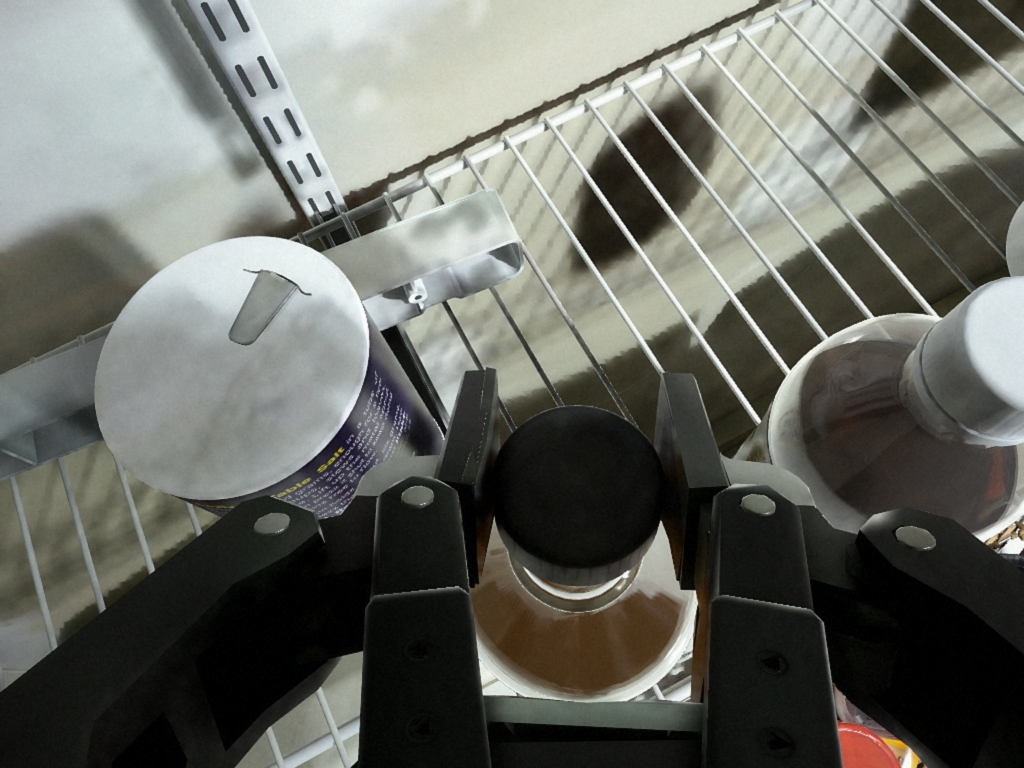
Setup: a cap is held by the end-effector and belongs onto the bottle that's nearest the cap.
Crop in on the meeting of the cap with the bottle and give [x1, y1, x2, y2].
[450, 410, 710, 670]
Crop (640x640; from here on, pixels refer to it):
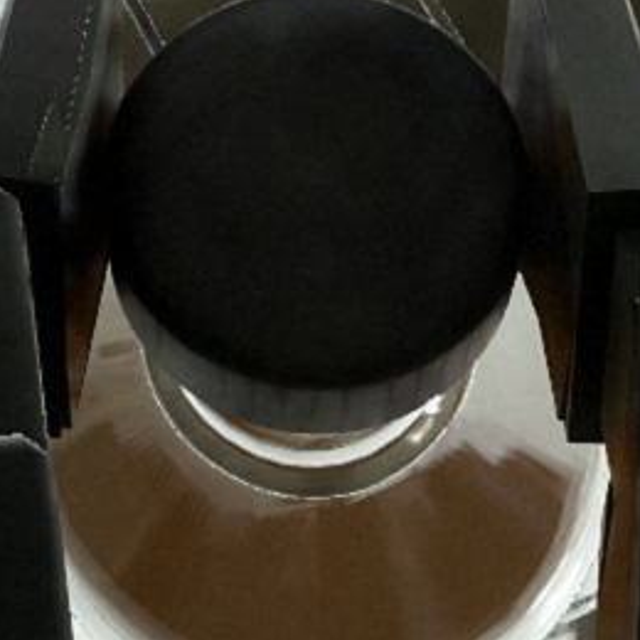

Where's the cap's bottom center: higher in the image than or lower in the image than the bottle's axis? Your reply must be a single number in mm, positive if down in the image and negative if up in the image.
-2.1

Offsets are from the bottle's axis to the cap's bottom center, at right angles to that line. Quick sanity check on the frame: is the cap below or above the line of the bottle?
Above

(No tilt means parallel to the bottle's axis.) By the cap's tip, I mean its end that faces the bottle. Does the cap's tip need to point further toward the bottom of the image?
No
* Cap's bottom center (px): (311, 231)
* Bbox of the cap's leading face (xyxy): [107, 49, 515, 435]
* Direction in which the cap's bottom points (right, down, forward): [0.05, 0.50, 0.87]
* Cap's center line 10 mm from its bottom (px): (315, 179)
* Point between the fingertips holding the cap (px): (310, 11)
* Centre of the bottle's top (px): (308, 295)
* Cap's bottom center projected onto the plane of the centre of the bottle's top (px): (310, 268)

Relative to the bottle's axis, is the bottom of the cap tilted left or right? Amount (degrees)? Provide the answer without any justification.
2° left

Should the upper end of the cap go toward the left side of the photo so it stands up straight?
Yes

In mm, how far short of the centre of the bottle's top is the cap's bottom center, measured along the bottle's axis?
Can't tell exactly when looking along the axis: roughly 11 to 27 mm. A side view would help.
